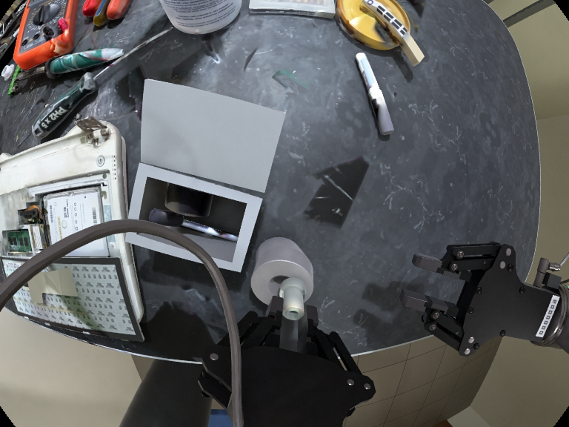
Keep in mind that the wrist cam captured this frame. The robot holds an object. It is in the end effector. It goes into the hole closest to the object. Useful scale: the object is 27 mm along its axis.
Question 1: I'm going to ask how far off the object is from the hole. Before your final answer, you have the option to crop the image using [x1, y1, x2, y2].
[250, 250, 350, 350]
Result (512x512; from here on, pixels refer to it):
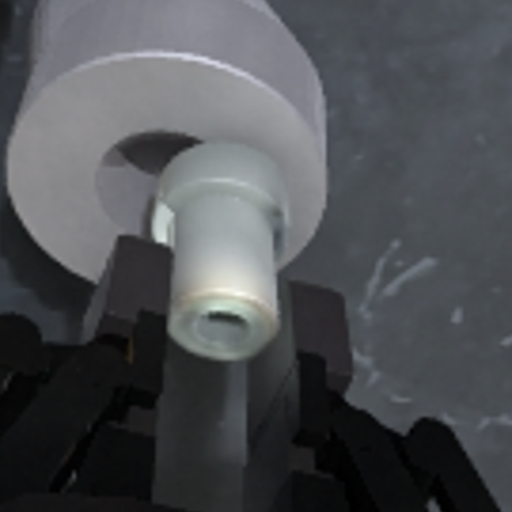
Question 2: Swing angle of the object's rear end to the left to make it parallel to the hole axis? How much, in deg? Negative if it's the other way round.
-0.7
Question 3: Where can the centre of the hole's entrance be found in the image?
[164, 188]
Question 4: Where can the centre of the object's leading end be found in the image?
[223, 193]
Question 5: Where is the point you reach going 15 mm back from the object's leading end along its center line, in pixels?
[216, 260]
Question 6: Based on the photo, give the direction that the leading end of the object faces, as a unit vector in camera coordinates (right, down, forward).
[0.10, -0.38, 0.92]
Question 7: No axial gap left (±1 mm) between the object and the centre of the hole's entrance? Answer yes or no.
Yes
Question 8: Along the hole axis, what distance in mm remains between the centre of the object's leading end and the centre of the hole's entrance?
0 mm
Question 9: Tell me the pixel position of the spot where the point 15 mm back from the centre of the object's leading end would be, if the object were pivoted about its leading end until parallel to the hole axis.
[218, 259]
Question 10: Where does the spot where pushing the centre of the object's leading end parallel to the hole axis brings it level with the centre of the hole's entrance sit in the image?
[223, 191]
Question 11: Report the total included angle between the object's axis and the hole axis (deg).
1.2°
